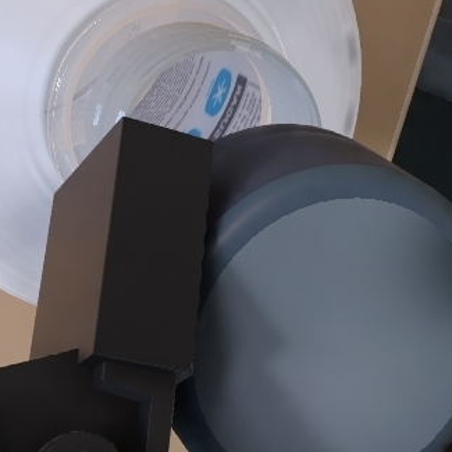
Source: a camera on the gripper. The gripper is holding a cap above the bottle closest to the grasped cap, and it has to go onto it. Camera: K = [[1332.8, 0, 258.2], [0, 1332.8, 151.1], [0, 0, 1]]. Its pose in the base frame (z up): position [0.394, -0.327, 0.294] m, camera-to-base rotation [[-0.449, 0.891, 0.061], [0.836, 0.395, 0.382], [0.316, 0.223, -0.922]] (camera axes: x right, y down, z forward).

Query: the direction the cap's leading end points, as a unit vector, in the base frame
[0.01, 0.02, -1.00]

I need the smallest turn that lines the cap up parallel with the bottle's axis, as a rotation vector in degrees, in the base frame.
[-1, 0, 0]

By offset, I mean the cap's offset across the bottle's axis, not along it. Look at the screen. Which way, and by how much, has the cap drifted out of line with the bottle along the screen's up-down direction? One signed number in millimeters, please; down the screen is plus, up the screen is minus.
+7.0 mm

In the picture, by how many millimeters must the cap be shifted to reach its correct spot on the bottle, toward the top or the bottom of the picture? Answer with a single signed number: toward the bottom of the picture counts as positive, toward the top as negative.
-7.0 mm

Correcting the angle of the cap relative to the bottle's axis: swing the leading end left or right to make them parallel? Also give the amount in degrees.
Left, 1 deg

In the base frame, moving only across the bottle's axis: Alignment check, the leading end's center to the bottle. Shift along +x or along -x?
-x

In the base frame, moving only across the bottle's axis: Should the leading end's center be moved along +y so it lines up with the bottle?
No

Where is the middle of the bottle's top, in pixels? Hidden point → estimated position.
(220, 149)

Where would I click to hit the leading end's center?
(274, 282)

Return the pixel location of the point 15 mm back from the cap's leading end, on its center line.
(330, 336)

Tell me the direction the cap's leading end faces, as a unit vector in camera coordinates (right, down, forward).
[-0.30, -0.21, 0.93]

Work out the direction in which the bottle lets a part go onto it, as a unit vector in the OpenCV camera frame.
[-0.32, -0.22, 0.92]

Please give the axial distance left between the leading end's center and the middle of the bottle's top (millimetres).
24.9 mm

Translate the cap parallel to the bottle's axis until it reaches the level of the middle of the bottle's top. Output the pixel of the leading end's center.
(201, 212)

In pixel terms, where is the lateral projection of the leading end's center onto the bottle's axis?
(297, 208)

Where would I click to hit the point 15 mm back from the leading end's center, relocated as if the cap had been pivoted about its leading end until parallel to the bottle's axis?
(332, 338)

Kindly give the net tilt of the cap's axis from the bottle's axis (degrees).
1 deg
